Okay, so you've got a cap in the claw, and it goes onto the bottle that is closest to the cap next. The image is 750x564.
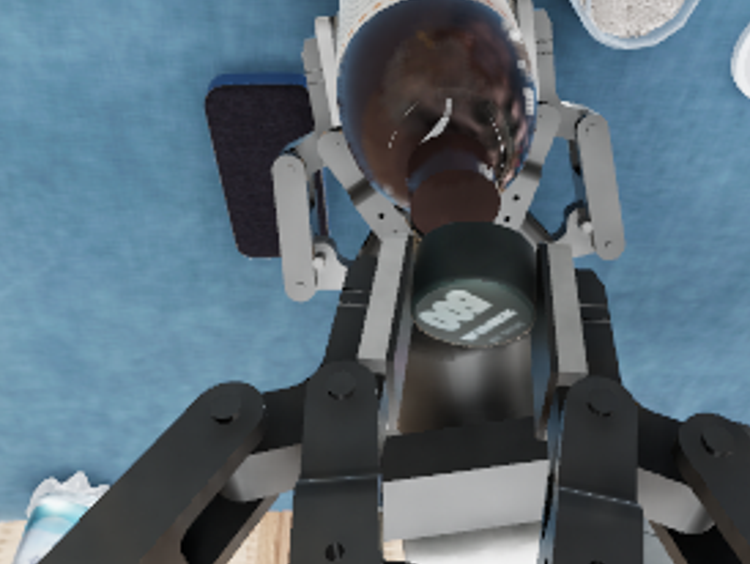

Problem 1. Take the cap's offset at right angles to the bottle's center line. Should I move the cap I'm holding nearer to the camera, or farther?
I should move it farther.

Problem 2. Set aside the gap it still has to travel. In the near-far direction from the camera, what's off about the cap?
It's too near the camera.

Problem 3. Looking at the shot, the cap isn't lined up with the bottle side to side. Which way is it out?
Right

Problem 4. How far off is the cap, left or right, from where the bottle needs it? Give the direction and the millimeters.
2.5 mm right

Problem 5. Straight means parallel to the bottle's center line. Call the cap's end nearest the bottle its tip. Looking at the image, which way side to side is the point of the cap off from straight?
Right

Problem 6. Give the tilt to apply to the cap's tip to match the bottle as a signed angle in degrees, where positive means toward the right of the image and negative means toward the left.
-10.9°

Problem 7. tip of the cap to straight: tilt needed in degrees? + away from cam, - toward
+10.1°
